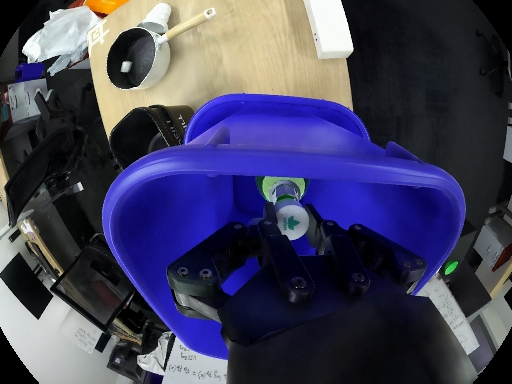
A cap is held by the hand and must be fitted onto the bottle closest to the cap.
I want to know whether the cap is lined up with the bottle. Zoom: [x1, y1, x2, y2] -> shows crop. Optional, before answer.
[230, 170, 330, 270]
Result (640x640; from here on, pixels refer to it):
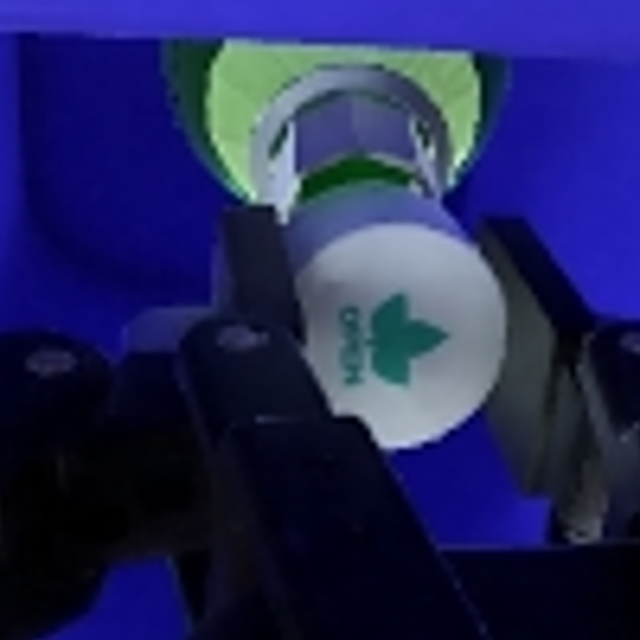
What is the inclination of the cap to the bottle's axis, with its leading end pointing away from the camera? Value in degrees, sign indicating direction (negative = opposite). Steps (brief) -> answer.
If it were straight, the cap would be seen about 34° from end-on
It's seen about 20° from end-on
Its back end leans 34 - 20 = 14° closer to the camera, so its leading end points farther from the camera
So: 14
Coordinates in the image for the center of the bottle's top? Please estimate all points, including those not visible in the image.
(358, 222)
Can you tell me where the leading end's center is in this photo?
(366, 287)
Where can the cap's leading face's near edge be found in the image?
(351, 182)
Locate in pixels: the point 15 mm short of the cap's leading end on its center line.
(385, 325)
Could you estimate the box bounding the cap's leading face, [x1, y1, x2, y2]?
[258, 181, 472, 388]
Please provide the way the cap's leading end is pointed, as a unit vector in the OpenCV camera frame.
[0.00, -0.20, 0.98]
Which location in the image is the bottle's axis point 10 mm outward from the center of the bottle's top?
(362, 259)
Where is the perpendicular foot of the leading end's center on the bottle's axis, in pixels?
(364, 274)
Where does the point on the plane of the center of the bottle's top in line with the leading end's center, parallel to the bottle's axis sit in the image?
(360, 235)
